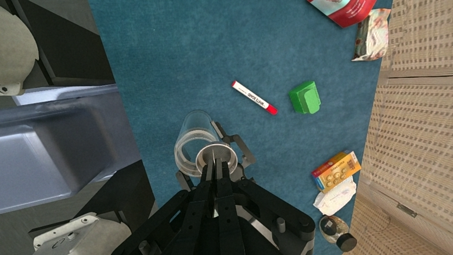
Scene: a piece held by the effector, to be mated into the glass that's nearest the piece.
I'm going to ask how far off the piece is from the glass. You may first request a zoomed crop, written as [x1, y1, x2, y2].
[160, 100, 280, 220]
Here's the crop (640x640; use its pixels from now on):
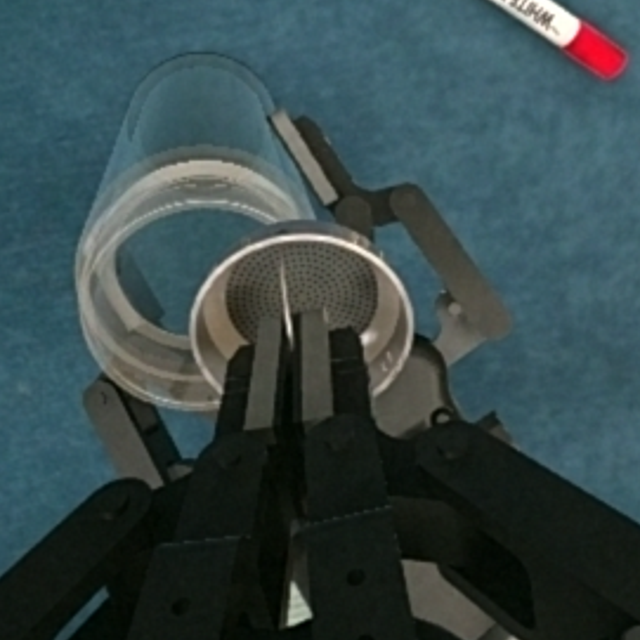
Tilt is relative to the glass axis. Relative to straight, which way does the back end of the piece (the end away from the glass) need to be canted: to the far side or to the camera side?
Camera side
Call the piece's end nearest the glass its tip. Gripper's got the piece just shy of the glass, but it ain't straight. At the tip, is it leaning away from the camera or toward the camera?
Toward
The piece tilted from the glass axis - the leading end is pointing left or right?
right
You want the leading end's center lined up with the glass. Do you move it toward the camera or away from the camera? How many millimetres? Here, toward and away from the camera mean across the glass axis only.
5.7 mm away
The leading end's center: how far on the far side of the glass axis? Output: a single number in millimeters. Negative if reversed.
-5.7
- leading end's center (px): (302, 297)
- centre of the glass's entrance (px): (204, 309)
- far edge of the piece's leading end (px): (310, 366)
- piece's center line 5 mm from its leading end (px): (302, 308)
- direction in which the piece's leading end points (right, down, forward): [-0.07, -0.38, 0.92]
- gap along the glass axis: 12.9 mm
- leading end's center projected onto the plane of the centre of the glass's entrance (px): (296, 274)
